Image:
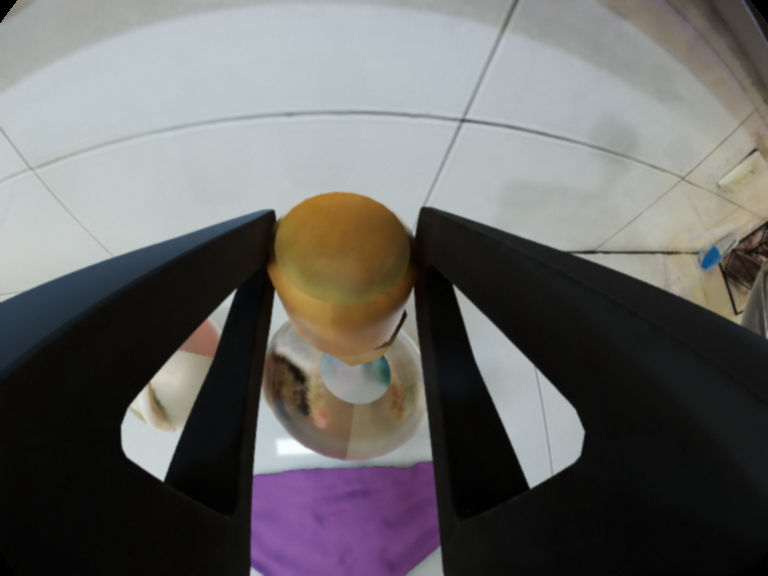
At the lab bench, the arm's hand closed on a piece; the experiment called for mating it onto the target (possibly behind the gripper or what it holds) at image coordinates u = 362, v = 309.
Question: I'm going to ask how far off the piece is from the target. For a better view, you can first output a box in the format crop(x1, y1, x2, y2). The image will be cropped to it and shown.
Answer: crop(230, 200, 440, 410)
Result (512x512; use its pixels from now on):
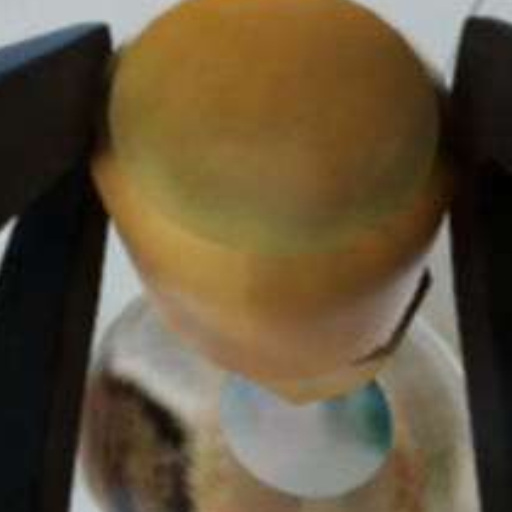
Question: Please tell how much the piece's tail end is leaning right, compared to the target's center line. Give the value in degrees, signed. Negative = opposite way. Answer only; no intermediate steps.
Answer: -1
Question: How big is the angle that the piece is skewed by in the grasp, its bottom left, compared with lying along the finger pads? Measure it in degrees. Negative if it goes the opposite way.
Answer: +2
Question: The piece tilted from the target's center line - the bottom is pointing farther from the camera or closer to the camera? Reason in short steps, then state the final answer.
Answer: If it were straight, the piece would be seen about 20° from end-on
It's seen about 24° from end-on
Its tail end leans 24 - 20 = 4° farther from the camera, so its bottom points closer to the camera
Answer: Closer
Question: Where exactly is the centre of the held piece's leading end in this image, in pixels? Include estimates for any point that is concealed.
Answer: (278, 242)
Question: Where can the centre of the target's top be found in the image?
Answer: (322, 266)
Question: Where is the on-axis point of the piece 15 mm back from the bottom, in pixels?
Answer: (284, 180)
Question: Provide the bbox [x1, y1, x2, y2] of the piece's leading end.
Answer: [135, 121, 419, 381]
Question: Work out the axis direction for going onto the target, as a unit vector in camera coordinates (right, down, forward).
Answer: [-0.16, 0.37, 0.91]
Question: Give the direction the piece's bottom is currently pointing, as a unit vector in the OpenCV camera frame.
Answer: [-0.15, 0.44, 0.88]
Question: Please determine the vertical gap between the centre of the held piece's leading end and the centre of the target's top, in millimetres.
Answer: 7.6
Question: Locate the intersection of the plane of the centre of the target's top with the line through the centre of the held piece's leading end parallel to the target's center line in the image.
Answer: (275, 262)
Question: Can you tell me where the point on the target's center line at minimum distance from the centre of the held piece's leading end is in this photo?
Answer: (328, 246)
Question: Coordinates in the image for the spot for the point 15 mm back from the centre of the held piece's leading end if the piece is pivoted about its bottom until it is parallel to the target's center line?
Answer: (285, 190)
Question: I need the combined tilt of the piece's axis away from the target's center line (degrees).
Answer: 4
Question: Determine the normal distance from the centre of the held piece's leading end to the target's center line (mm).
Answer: 6.0
